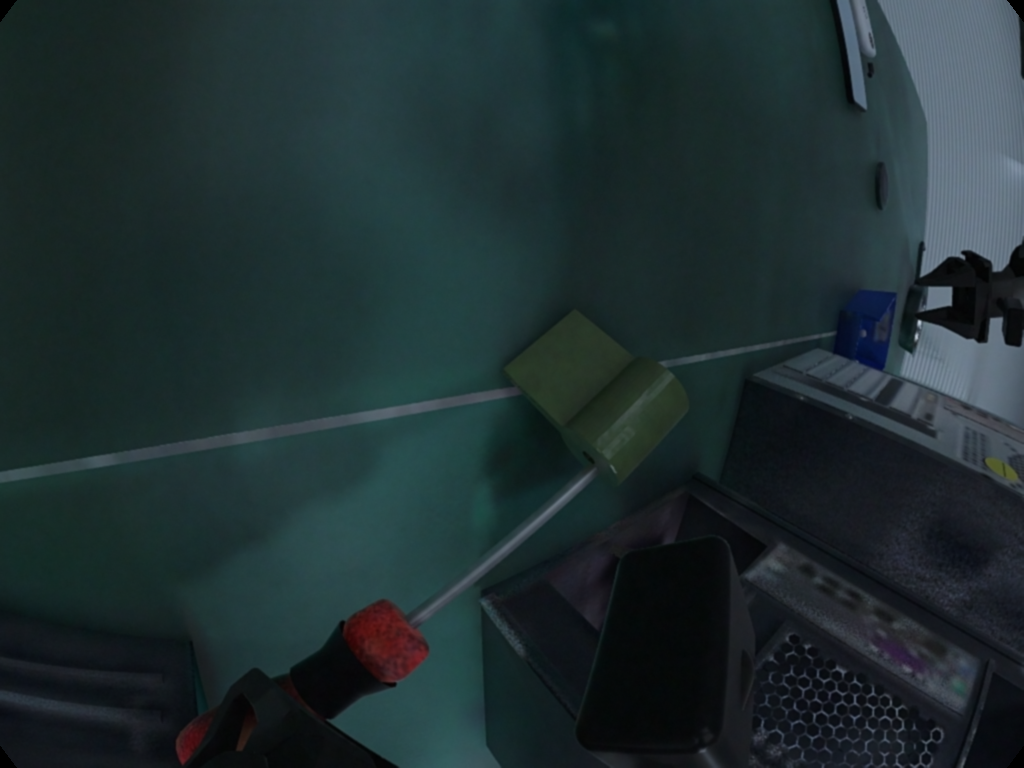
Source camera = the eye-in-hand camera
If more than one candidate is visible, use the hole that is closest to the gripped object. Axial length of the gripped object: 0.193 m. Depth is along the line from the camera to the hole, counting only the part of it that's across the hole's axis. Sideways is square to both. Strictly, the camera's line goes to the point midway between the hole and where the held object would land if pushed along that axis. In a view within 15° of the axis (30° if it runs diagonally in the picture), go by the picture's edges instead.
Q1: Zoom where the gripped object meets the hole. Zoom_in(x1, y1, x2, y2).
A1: zoom_in(510, 430, 620, 540)
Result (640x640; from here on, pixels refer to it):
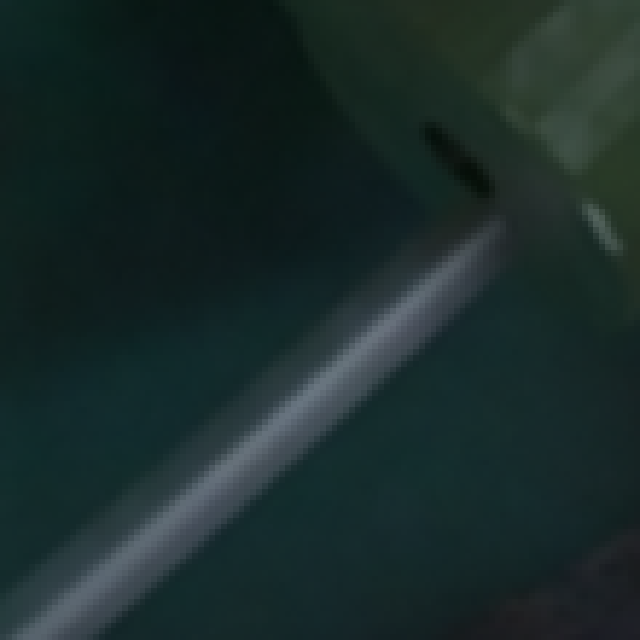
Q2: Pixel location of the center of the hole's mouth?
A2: (457, 160)
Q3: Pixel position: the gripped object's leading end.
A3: (490, 224)
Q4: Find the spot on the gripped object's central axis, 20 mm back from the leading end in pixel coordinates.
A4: (275, 420)
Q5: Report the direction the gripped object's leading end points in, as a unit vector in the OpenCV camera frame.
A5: [0.74, -0.54, 0.40]
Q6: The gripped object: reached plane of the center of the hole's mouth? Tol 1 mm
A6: Yes
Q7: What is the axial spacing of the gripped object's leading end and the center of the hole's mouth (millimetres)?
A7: 1.0
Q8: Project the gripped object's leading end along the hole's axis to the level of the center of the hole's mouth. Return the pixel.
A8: (500, 213)
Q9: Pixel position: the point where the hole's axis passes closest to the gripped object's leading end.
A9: (446, 170)
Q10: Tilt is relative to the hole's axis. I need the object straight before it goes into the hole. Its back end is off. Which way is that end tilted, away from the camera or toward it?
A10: Toward the camera.
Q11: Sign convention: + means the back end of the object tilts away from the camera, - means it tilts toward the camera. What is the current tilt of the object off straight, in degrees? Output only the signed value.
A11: -10.9
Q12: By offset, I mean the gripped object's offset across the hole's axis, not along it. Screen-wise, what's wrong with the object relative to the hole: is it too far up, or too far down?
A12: It's too far down on the screen.
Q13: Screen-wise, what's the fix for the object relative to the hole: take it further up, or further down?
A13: Take it further up on the screen.
